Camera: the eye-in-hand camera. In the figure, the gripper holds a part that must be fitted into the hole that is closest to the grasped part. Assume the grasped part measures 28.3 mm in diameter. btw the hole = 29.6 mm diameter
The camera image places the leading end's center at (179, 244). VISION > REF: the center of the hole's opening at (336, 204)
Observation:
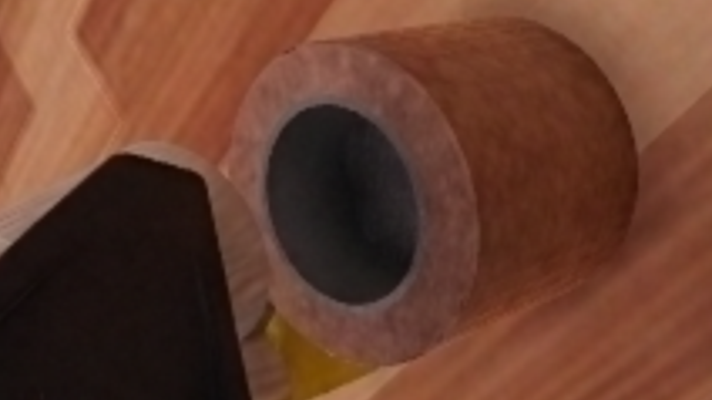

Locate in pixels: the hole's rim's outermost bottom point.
(366, 304)
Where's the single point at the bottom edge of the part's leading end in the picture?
(224, 344)
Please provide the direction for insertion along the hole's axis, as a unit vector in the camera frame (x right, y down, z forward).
[0.78, -0.14, 0.61]
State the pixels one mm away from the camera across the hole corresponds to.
4.9
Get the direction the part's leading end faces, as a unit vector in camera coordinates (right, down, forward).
[0.62, -0.30, 0.72]
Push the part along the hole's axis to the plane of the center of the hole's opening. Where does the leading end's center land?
(338, 199)
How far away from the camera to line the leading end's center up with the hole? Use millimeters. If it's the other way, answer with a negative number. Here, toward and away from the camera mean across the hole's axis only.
1
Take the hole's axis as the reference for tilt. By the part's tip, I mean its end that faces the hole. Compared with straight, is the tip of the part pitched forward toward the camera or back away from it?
The tip is pitched back away from the camera.
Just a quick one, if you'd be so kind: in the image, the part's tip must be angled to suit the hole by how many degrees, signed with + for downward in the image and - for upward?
+12°
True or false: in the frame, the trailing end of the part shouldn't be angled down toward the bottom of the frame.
True
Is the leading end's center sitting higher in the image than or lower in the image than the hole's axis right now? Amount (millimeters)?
Higher, 1 mm
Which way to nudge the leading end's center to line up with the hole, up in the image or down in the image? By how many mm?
Down, 1 mm
